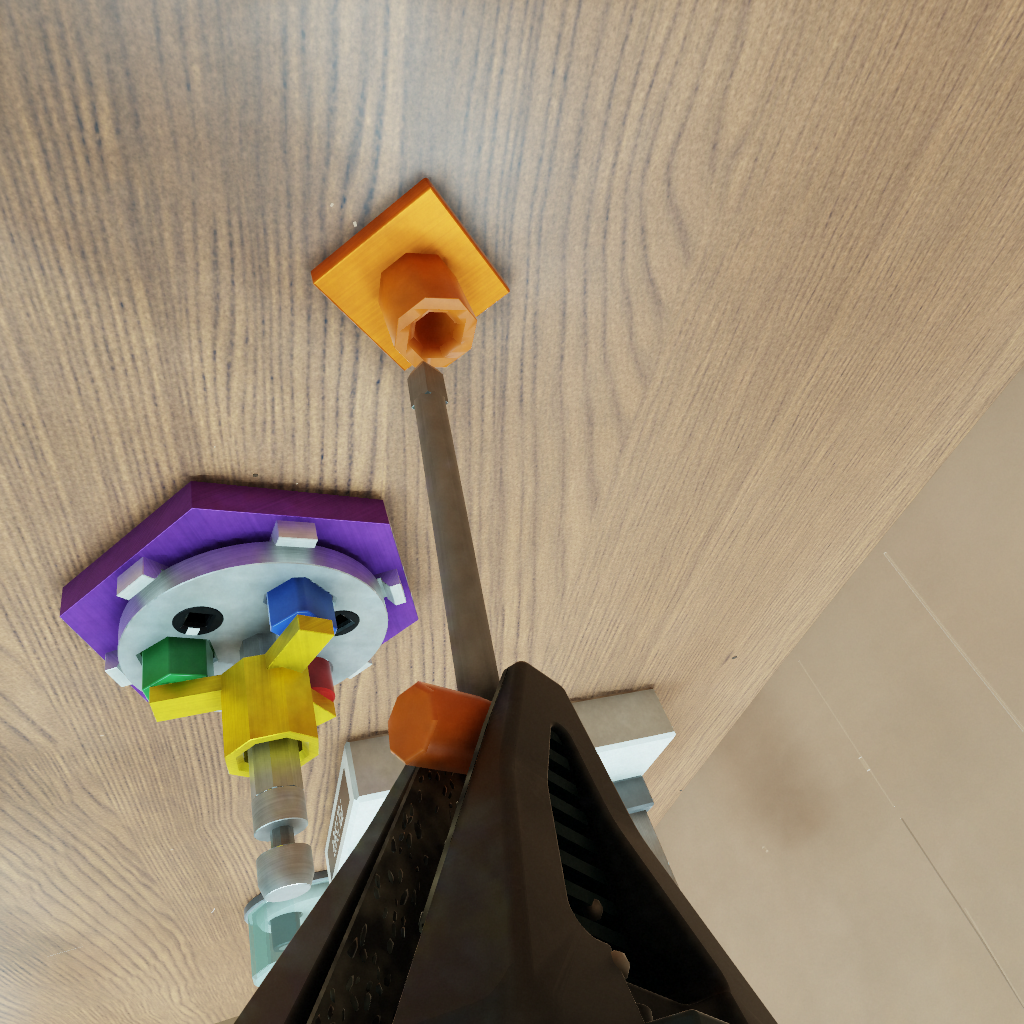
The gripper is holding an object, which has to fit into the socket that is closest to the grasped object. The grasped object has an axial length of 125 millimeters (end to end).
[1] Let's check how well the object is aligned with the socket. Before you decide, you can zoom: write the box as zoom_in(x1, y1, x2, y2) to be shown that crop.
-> zoom_in(340, 300, 520, 480)
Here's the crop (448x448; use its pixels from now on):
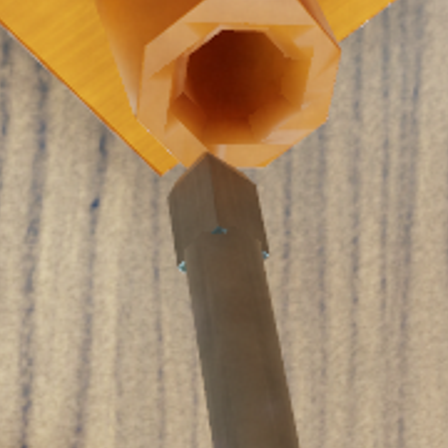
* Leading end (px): (209, 177)
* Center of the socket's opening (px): (239, 85)
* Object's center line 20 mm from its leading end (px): (227, 285)
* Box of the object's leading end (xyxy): [169, 144, 249, 208]
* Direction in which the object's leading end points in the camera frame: [-0.19, -0.75, 0.63]
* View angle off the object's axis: 38 deg
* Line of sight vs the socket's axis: 36 deg

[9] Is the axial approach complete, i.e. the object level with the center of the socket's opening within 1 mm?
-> No
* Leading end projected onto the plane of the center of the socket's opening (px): (181, 104)
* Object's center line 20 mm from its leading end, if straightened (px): (248, 280)

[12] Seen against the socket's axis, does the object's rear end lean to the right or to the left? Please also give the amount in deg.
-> 7 deg left

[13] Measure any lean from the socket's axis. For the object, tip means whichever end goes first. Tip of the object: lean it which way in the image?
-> Left

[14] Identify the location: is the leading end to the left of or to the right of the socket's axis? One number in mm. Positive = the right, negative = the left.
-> -7.8

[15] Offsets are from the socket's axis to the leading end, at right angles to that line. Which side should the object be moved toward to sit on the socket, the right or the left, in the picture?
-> right
